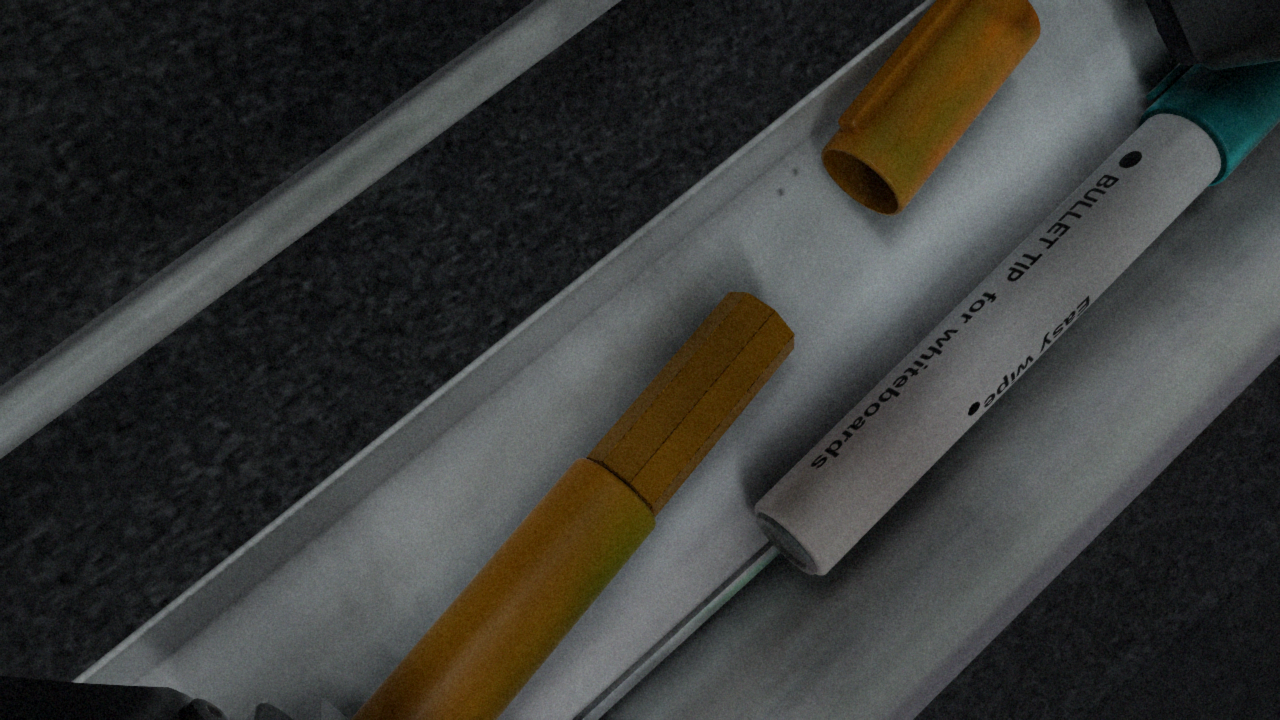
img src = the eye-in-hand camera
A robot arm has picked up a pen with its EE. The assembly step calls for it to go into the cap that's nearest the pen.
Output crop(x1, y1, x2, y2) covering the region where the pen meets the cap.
crop(470, 0, 1070, 600)
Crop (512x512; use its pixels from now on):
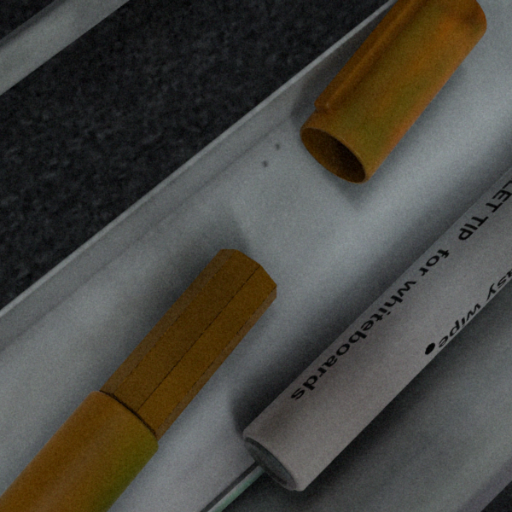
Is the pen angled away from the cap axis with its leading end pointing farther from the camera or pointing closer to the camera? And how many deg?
Farther, 9°
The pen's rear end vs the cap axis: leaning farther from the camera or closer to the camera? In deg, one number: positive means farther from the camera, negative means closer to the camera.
-9
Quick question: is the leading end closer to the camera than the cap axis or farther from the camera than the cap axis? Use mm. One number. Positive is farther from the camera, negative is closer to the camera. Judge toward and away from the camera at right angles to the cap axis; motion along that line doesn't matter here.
3.3
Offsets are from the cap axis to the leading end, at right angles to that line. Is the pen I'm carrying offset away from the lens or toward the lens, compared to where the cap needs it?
It's offset away from the lens.
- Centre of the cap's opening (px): (333, 155)
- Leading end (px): (248, 273)
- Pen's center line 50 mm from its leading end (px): (75, 478)
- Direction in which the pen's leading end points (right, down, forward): [0.63, -0.72, 0.29]
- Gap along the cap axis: 27.1 mm
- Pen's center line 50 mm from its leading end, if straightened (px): (75, 481)
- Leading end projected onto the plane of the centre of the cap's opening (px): (337, 167)
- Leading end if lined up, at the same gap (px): (242, 263)
